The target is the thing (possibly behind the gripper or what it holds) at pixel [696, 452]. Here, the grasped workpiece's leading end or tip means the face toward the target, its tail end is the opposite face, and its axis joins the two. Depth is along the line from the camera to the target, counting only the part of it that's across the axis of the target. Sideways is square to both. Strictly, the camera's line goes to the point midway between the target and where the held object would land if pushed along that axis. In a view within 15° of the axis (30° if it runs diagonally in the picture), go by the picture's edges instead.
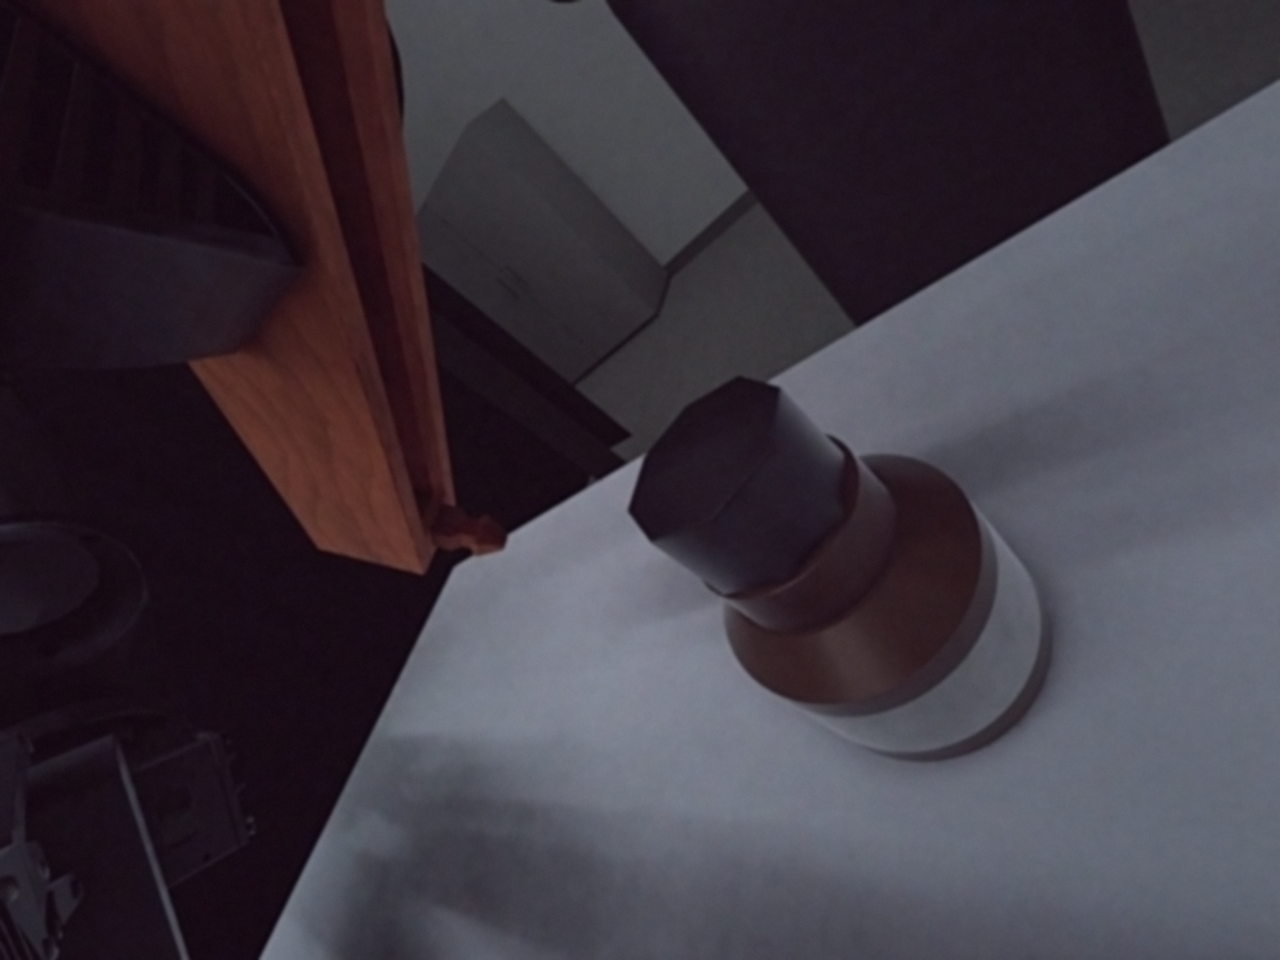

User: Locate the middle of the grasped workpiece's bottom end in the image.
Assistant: (514, 294)
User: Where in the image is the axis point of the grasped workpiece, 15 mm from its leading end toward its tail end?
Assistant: (390, 256)
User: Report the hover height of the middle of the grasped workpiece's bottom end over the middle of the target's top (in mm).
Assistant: 35.5
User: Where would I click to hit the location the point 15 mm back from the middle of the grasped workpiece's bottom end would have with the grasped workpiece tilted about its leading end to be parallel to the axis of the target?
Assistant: (402, 197)
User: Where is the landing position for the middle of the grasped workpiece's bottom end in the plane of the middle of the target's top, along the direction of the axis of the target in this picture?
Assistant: (704, 459)
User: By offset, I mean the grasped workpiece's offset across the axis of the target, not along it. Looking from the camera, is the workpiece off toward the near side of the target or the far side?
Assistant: Near side
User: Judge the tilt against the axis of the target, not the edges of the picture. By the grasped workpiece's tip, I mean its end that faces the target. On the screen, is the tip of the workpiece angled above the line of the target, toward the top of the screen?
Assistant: Yes
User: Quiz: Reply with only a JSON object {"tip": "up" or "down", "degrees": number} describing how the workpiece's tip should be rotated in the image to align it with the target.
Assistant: {"tip": "down", "degrees": 24}
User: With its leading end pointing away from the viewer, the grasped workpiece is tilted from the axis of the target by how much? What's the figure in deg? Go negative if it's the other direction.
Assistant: -16
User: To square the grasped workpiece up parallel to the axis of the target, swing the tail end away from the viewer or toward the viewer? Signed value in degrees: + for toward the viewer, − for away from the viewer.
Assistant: 16
